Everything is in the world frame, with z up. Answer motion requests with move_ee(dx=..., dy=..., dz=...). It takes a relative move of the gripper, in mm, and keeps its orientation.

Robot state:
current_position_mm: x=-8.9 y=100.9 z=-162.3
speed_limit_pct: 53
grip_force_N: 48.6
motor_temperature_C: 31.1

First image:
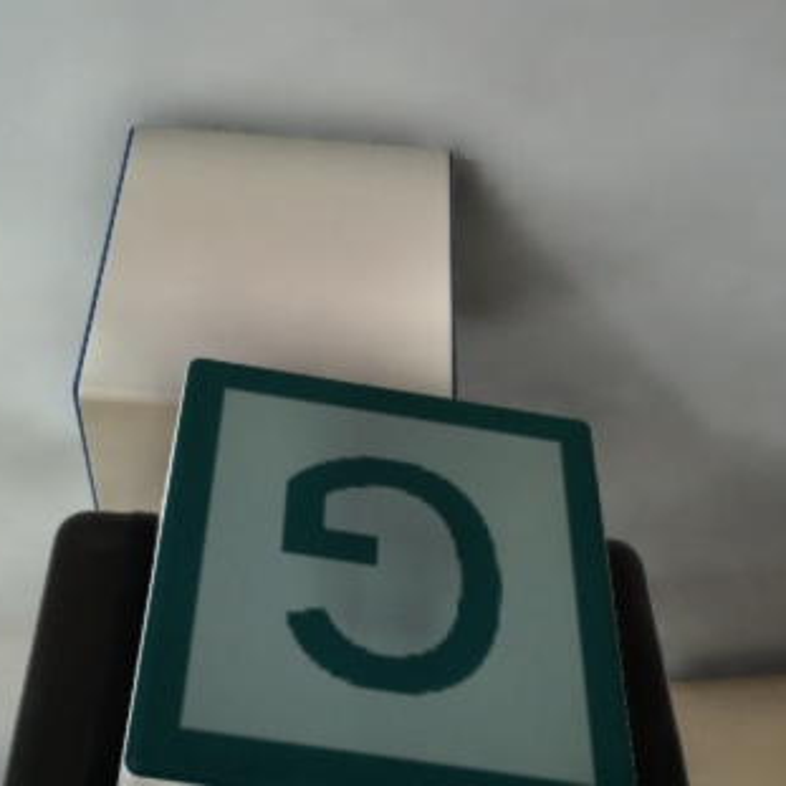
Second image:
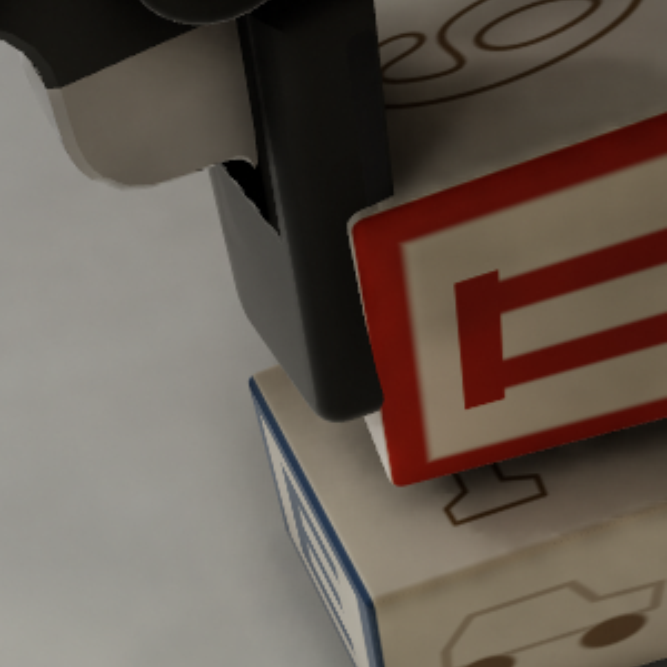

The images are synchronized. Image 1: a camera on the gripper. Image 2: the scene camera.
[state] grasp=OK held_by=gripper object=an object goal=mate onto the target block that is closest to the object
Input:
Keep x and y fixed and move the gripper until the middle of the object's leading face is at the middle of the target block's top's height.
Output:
move_ee(dx=0.0, dy=0.0, dz=-1.8)
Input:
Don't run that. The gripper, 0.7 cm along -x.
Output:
move_ee(dx=-7.0, dy=0.0, dz=0.0)
